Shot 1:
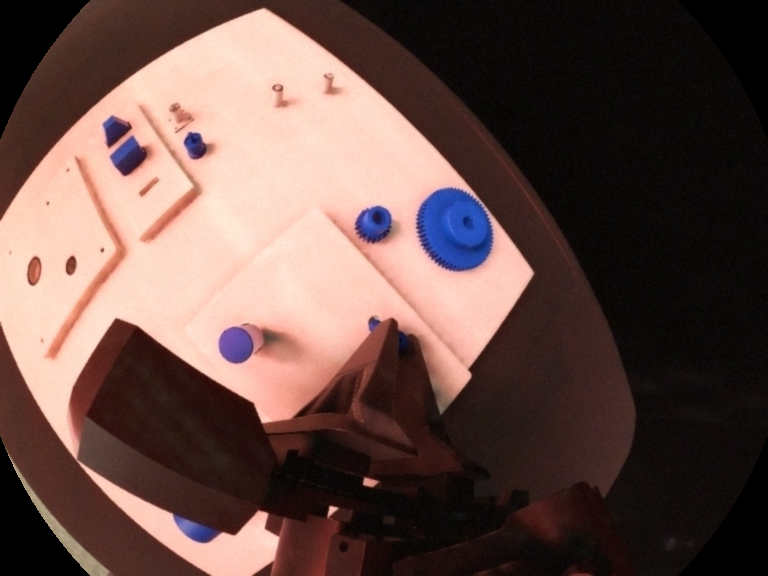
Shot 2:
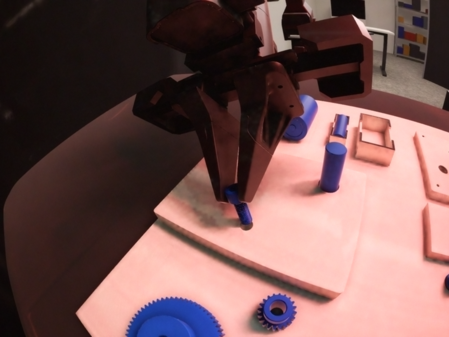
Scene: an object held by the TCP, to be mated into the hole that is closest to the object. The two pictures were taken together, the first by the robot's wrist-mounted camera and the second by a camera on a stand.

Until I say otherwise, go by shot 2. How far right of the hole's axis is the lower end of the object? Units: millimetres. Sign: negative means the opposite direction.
0.7
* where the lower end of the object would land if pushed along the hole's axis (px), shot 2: (247, 222)
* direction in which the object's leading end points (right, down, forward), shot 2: [0.33, 0.86, 0.40]
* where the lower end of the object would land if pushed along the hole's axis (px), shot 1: (374, 325)
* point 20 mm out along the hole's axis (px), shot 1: (387, 323)
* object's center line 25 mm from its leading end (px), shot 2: (235, 192)
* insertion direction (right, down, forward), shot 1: [-0.31, 0.10, 0.94]
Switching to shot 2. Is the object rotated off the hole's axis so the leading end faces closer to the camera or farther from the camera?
closer
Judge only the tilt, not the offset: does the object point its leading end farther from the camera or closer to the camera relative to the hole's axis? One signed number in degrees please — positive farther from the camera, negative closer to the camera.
-15
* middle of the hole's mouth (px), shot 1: (375, 323)
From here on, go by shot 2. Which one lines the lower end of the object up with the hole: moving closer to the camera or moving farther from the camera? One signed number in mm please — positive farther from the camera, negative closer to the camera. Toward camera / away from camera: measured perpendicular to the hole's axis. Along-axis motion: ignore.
-1.7
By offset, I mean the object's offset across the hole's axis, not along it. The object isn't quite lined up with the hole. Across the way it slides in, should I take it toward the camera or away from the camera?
toward
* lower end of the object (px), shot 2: (246, 221)
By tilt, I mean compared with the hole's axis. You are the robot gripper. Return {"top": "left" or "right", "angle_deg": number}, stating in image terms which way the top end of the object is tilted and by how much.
{"top": "left", "angle_deg": 9}
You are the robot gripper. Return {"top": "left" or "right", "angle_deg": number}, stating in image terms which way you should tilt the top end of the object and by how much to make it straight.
{"top": "right", "angle_deg": 9}
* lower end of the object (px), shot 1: (375, 325)
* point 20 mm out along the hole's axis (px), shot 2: (243, 207)
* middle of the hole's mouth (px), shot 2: (246, 224)
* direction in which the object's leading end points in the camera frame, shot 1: [-0.40, -0.19, 0.90]
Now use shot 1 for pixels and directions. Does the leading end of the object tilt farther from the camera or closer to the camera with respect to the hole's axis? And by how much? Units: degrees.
Hard to tell from this view: probably between 31° closer and 5° farther. I'd look again from closer, or from another side.
